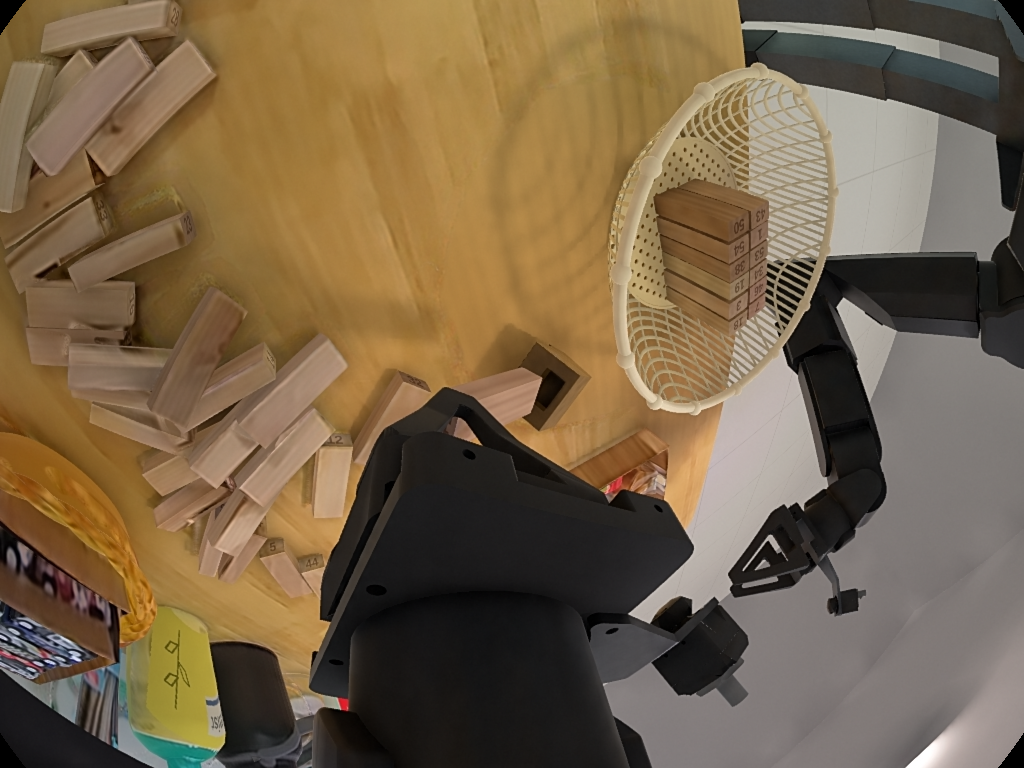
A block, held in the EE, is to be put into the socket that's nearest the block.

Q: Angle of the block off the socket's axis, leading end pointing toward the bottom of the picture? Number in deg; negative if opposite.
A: -10
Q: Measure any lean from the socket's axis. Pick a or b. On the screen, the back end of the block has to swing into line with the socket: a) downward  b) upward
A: b
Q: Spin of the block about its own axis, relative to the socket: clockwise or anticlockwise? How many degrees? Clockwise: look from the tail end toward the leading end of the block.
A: Anticlockwise, 12°
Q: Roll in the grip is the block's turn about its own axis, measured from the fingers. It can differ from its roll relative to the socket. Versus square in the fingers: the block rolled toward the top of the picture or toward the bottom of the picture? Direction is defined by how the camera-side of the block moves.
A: Up
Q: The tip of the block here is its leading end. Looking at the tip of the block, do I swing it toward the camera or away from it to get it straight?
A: Away
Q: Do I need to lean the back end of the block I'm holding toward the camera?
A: Yes.
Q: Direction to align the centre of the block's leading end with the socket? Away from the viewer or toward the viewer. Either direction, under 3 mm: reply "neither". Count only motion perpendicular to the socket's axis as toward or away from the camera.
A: neither
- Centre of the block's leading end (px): (526, 390)
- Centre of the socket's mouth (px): (545, 389)
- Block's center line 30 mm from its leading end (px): (493, 402)
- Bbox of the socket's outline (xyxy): [525, 367, 566, 412]
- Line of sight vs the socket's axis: 18°
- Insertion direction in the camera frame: [0.38, 0.00, 0.93]
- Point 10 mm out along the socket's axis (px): (540, 389)
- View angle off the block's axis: 34°
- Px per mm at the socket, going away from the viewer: 1.6
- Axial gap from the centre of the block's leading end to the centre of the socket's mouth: 35.4 mm
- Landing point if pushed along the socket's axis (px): (546, 389)
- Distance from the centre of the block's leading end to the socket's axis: 0.6 mm
